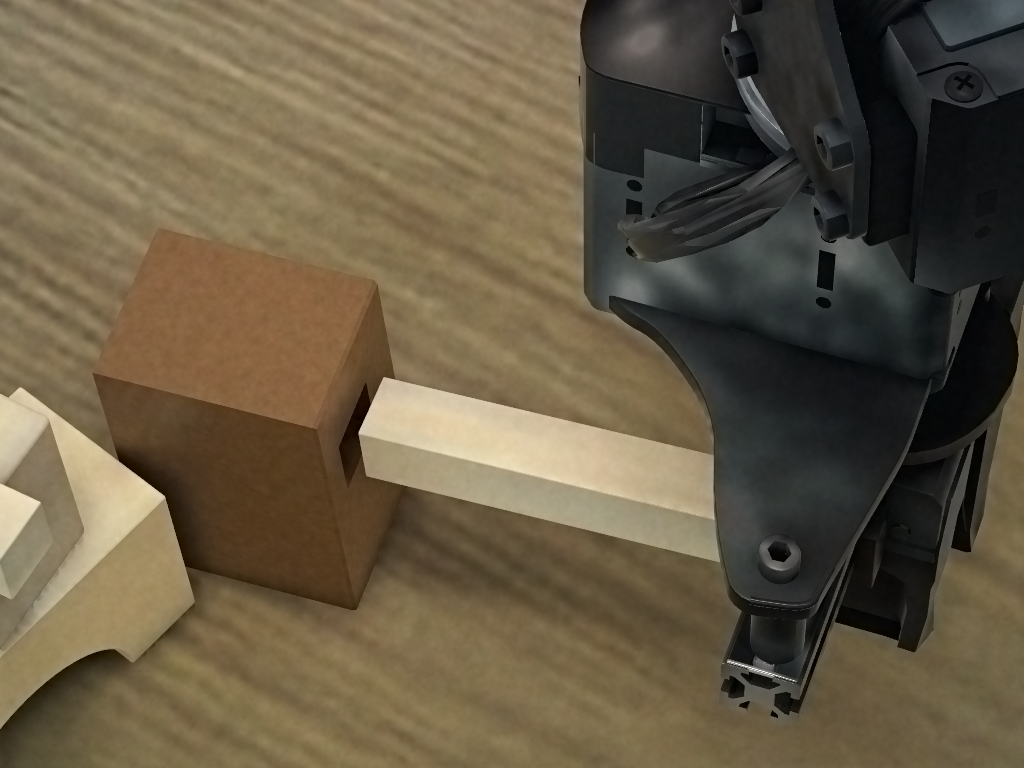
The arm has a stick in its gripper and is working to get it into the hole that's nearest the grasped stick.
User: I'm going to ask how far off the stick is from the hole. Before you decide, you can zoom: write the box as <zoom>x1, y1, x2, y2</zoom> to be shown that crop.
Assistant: <zoom>290, 240, 650, 600</zoom>
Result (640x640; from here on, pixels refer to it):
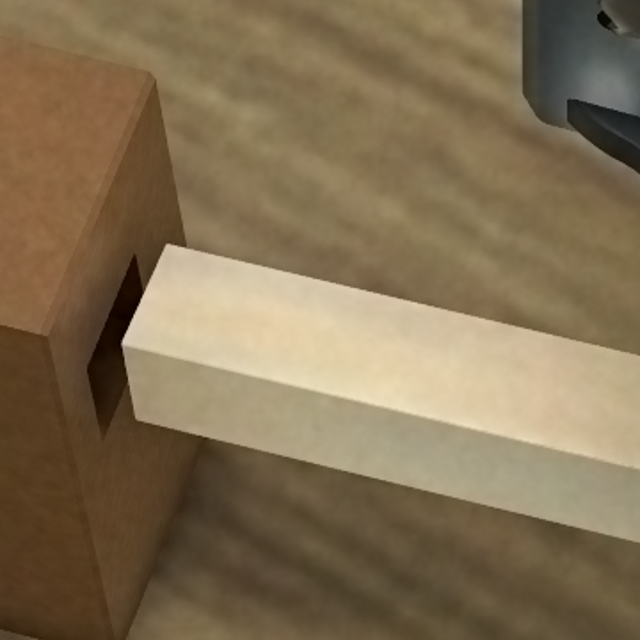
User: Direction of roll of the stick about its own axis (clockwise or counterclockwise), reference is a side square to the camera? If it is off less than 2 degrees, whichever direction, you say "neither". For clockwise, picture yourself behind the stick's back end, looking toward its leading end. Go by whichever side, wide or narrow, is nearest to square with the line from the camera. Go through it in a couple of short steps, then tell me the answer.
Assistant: Across its leading end, its midline runs from (127, 382) to (172, 281)
Square to the camera, that would run from (134, 395) to (165, 267)
So it's rolled about 34° clockwise
So: Clockwise
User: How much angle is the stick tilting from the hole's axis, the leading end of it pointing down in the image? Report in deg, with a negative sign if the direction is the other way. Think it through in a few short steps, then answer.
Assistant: Leading end at (150, 331)
30 mm back along its center line: (512, 418)
If it were straight, that would be at (513, 422)
The difference has a component of 3.7 px up in the image
At about 12.94 px/mm, that's 3.7 / 12.94 = 0.3 mm
Its back end leans asin(0.3 / 30) = 1° that way, so its leading end points down in the image
So: 1
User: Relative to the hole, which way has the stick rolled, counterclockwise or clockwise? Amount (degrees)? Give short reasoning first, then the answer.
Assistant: Across its leading end, its midline runs from (127, 382) to (172, 281)
Matched to the hole, that would run from (127, 385) to (172, 278)
So it's rolled about 5° clockwise
So: 5 degrees clockwise
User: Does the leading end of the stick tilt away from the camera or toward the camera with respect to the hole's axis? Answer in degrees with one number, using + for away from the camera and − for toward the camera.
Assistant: 2
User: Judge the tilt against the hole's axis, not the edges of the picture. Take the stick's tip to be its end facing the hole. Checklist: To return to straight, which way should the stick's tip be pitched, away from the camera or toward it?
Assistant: The tip should be pitched 2° toward the camera.
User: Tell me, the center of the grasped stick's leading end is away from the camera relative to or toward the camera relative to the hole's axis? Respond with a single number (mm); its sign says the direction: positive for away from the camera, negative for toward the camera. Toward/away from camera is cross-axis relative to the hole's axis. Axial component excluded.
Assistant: -3.3
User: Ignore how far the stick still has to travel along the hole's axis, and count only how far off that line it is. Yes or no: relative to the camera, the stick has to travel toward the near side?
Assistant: No
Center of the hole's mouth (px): (118, 347)
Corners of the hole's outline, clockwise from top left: (135, 251), (150, 326), (102, 443), (86, 368)
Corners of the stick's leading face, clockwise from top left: (166, 241), (179, 320), (134, 421), (120, 343)
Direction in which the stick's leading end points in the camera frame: [-0.94, -0.22, 0.26]
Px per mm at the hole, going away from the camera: 3.4
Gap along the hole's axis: 3.1 mm
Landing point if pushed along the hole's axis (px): (113, 322)
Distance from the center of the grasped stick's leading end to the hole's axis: 3.8 mm
